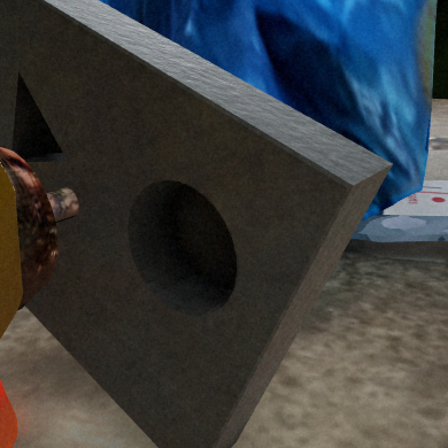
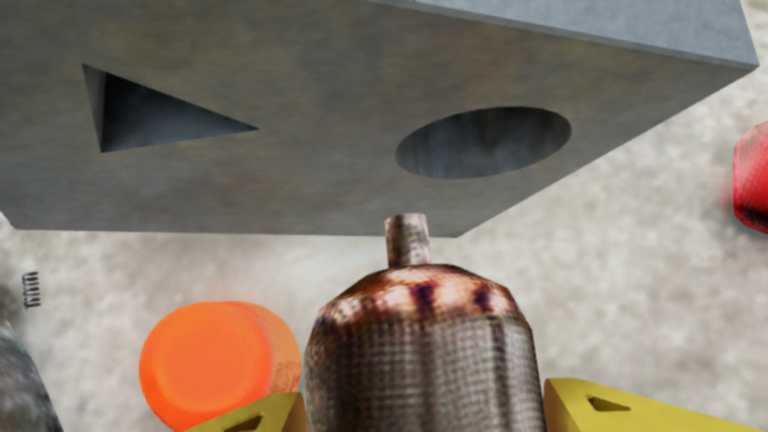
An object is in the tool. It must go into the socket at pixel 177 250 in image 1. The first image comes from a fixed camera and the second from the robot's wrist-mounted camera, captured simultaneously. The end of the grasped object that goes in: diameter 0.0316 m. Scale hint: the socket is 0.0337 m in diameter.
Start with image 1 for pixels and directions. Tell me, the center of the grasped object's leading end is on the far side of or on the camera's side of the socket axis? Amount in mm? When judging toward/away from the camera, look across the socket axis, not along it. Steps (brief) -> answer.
Image 1: leading end at (68, 202), socket at (177, 250)
Image 2: leading end at (405, 219), socket at (481, 148)
Let g be the gap along the axis, d the offset away from image 1's camera, and s the offset downward in image 1
s ≈ -19.0 mm
In image 1 it looks 17.1 mm out along the axis: 0.73 g + 0.67 d + 0.08 s = 17.1
In image 2 it looks -13.7 mm across the axis (right is positive): -0.97 d + 0.25 s = -13.7
Solving: g = 17.0 mm, d = 9.2 mm
=> far side, 9.2 mm

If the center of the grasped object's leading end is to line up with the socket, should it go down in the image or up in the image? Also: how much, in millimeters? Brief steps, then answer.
Leading end at (68, 202), socket at (177, 250)
Gap along the axis ≈ 16.8 mm
Pushed straight in, it lands at (125, 185)
Its miss has a component of 78.9 px up in the image
Scale that way ≈ 4.16 px/mm
Offset = 78.9 / 4.16 = 19.0 mm
=> down, 19.0 mm

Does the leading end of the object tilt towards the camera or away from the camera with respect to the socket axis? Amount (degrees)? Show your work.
Leading end at (68, 202)
10 mm back along its center line: (28, 214)
If it were straight, that would be at (28, 214)
The difference has a component of 0.3 px away from the camera
At about 2.51 px/mm, that's 0.3 / 2.51 = 0.1 mm
Its tail end leans asin(0.1 / 10) = 1° that way, so its leading end points towards the camera
=> towards, 1°
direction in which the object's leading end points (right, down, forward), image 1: [0.62, -0.27, 0.73]
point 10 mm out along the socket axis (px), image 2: (488, 196)
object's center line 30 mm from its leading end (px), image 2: (421, 412)
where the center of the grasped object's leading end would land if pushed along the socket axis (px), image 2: (396, 125)
